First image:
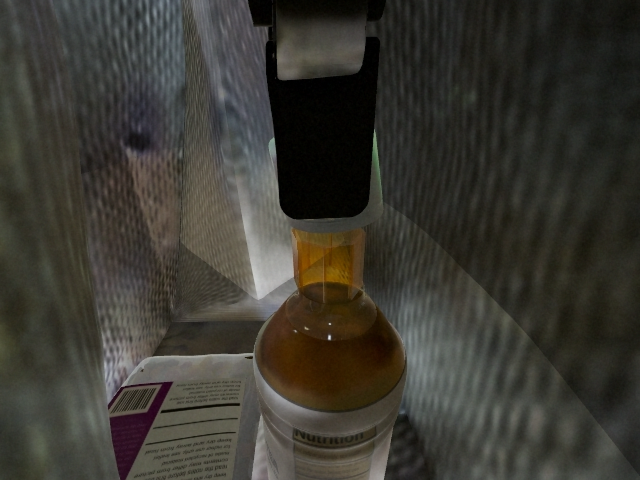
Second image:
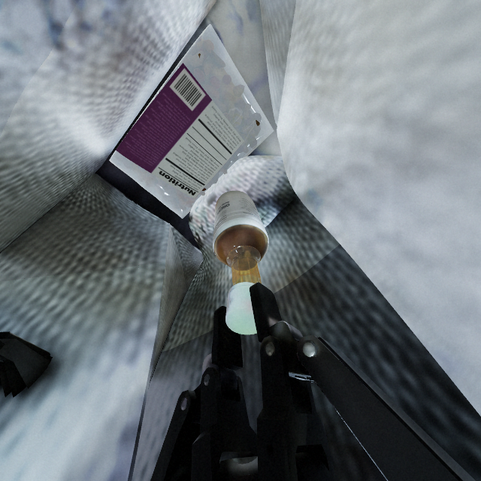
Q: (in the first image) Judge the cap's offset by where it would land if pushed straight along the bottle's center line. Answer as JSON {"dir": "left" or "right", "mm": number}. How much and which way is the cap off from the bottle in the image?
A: {"dir": "right", "mm": 2.0}

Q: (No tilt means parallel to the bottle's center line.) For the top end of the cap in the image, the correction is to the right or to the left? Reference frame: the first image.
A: right

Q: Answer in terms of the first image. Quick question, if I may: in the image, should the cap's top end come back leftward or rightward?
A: It should come back 7° rightward.

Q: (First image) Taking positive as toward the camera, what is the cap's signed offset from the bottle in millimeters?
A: +4.1 mm

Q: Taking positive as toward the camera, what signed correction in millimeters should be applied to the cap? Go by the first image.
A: -4.1 mm
